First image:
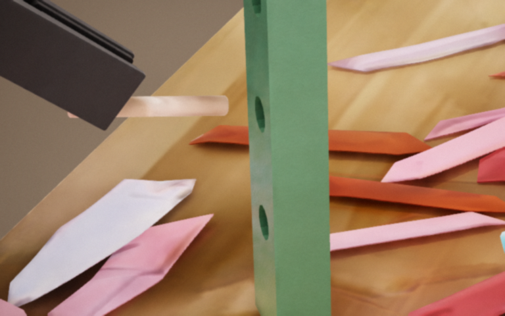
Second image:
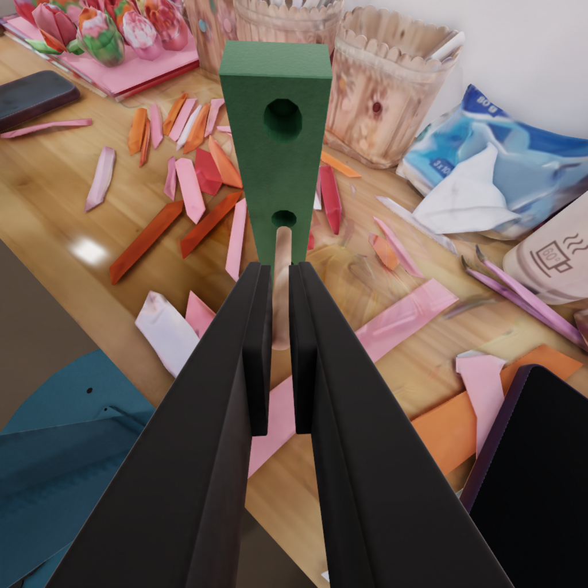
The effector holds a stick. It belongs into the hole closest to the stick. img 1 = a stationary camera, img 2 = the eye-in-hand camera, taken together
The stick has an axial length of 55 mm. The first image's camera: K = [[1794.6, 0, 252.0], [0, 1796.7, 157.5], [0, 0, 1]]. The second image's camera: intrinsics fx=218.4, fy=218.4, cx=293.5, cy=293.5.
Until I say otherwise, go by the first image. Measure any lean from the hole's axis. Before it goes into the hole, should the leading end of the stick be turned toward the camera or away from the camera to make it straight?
toward
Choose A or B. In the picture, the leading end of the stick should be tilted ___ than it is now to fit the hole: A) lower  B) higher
B
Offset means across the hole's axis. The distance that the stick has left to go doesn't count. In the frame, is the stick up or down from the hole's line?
It's up from the line in the frame.
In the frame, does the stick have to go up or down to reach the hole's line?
It has to go down in the frame.
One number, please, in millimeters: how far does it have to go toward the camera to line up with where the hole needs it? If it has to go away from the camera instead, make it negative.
-2.8 mm
